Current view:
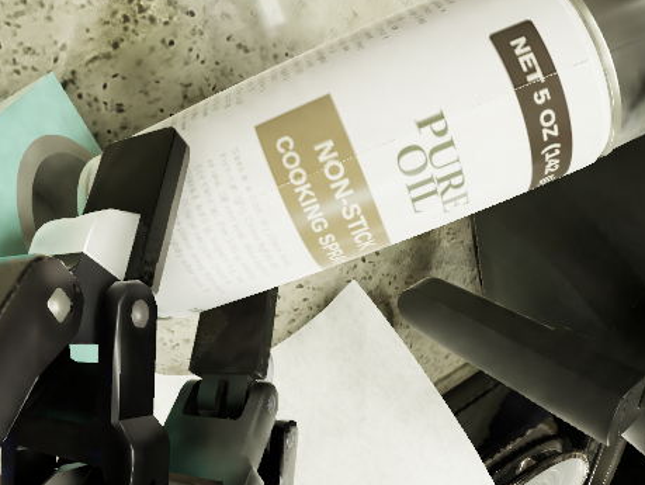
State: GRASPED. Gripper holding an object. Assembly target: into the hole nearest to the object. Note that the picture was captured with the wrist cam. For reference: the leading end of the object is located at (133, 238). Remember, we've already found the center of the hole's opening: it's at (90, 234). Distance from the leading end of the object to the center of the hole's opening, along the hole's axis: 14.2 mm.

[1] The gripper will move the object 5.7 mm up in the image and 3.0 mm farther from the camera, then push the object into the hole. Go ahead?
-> Yes. It's already straight, so go ahead.

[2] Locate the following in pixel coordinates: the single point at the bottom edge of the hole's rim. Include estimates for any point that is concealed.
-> (123, 316)

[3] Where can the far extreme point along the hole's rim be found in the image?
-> (126, 221)

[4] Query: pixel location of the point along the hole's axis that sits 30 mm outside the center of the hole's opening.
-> (177, 199)

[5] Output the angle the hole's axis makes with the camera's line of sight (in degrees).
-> 60

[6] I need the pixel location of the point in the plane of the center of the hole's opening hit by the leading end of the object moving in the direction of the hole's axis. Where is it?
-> (92, 253)

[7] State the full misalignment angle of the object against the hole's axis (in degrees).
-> 2
